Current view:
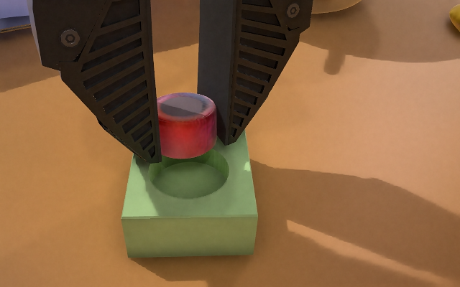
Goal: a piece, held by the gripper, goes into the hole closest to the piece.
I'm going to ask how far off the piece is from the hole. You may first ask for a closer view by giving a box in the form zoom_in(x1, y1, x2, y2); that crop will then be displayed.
zoom_in(100, 50, 280, 230)
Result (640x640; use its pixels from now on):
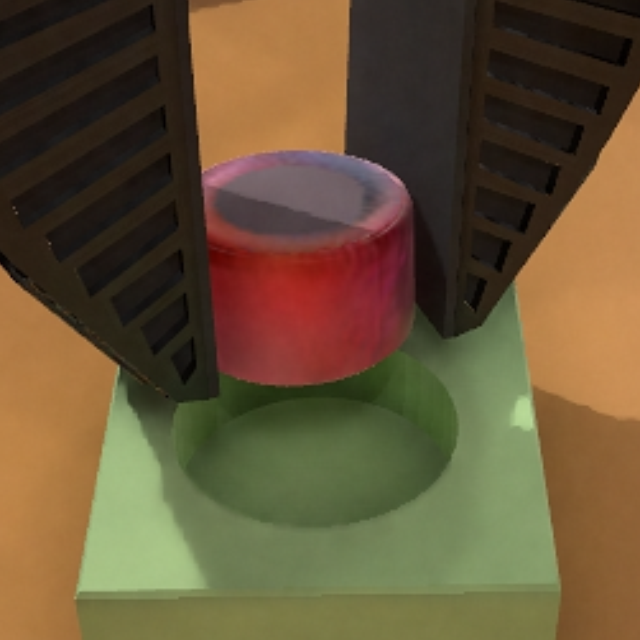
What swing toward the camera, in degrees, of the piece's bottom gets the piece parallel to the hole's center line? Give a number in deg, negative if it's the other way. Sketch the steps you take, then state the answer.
If it were straight, the piece would be seen about 51° from end-on
It's seen about 58° from end-on
Its upper end leans 58 - 51 = 7° away from the camera, so its bottom points toward the camera
So: -7
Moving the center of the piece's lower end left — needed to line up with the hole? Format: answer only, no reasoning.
No
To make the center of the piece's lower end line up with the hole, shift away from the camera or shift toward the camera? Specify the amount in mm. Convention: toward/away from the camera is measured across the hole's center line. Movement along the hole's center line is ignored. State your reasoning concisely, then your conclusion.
Bottom at [297, 325], hole at [316, 423]
Gap along the axis ≈ 1.3 mm
Pushed straight in, it lands at [297, 335]
Its miss has a component of 87.9 px away from the camera
Scale that way ≈ 6.39 px/mm
Offset = 87.9 / 6.39 = 13.8 mm
So: Toward, 13.8 mm
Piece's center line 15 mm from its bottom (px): [290, 199]
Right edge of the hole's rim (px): [458, 418]
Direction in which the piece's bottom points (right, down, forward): [-0.01, 0.84, 0.54]
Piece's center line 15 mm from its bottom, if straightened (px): [293, 207]
